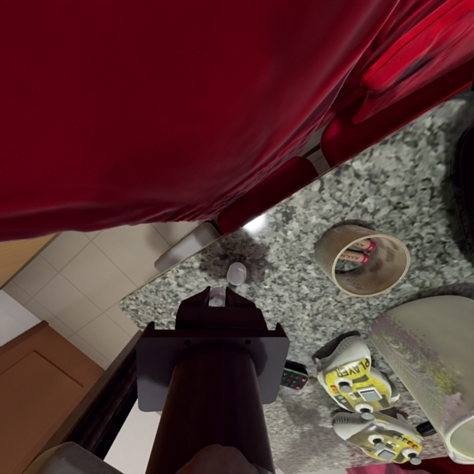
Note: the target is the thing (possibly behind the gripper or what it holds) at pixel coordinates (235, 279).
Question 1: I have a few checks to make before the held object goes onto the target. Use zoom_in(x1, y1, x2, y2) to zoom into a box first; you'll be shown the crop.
zoom_in(170, 240, 270, 340)
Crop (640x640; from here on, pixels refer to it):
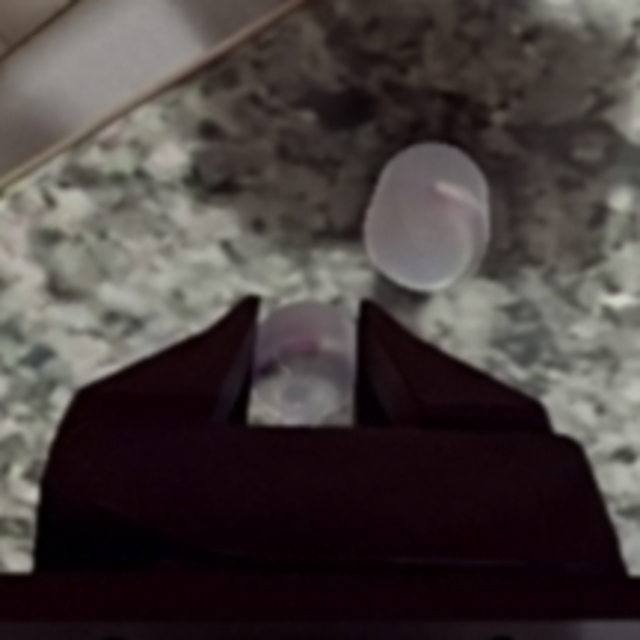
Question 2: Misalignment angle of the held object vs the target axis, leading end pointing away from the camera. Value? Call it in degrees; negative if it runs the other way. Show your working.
Leading end at [306, 336]
20 mm back along its center line: [302, 412]
If it were straight, that would be at [284, 402]
The difference has a component of 6.7 px away from the camera
At about 3.93 px/mm, that's 6.7 / 3.93 = 1.7 mm
Its tail end leans asin(1.7 / 20) = 5° that way, so its leading end points toward the camera
Answer: -5
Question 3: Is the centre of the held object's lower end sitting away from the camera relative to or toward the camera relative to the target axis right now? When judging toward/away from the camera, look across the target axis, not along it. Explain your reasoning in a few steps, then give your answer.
Leading end at [306, 336], target at [422, 256]
Gap along the axis ≈ 13.8 mm
Pushed straight on, it lands at [318, 298]
Its miss has a component of 66.5 px away from the camera
Scale that way ≈ 3.61 px/mm
Offset = 66.5 / 3.61 = 18.4 mm
Answer: Away
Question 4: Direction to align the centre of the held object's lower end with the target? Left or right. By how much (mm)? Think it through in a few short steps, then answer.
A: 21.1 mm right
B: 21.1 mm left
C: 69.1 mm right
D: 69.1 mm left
Leading end at [306, 336], target at [422, 256]
Gap along the axis ≈ 13.8 mm
Pushed straight on, it lands at [318, 298]
Its miss has a component of 89.9 px left
Scale that way ≈ 4.27 px/mm
Offset = 89.9 / 4.27 = 21.1 mm
Answer: A
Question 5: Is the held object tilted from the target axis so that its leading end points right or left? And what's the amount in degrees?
12° left
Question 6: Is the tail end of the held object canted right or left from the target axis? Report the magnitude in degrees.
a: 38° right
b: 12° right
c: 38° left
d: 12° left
b
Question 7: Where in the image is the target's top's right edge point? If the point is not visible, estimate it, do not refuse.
[458, 265]
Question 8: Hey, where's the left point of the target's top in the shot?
[386, 246]
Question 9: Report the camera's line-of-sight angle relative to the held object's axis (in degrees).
46
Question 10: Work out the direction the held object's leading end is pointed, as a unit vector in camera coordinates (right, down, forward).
[-0.09, -0.42, 0.91]
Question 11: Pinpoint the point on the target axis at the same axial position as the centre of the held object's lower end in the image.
[416, 293]
